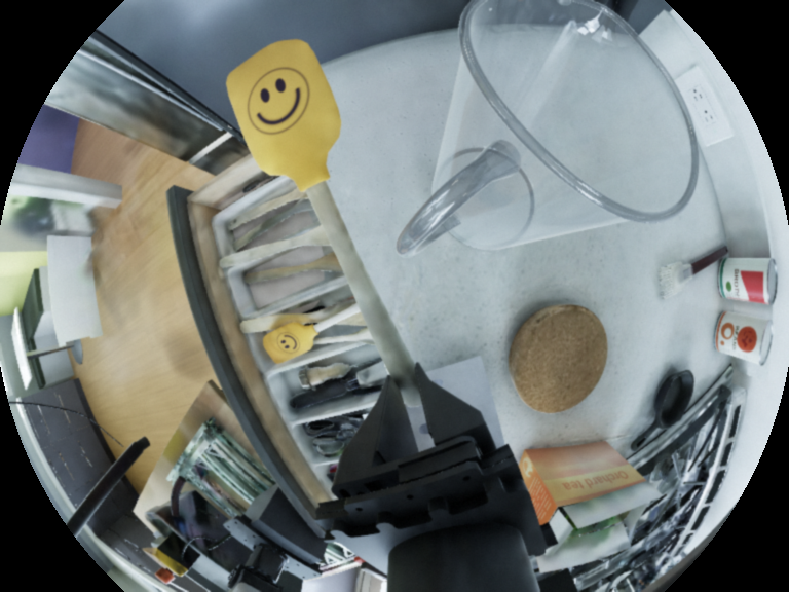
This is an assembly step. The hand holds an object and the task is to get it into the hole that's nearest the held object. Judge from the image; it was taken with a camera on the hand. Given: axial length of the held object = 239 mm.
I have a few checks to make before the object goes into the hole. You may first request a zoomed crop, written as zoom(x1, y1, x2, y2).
zoom(360, 300, 520, 460)
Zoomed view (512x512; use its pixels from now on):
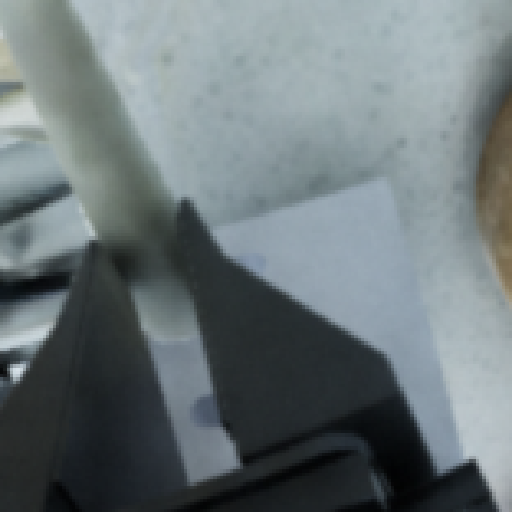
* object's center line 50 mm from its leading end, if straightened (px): [98, 171]
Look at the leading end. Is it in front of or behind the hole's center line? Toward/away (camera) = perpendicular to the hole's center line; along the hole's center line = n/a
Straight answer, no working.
behind
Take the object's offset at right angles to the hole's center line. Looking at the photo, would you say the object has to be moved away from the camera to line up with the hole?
No
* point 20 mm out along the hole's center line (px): [208, 360]
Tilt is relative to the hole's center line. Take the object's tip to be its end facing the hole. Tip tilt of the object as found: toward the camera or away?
As found, the tip is tilted 6° toward the camera.
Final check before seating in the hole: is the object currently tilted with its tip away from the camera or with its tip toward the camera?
It is tilted with its tip 6° toward the camera.
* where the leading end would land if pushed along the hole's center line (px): [232, 394]
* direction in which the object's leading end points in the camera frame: [0.38, 0.86, 0.34]
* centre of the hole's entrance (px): [235, 404]
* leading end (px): [193, 331]
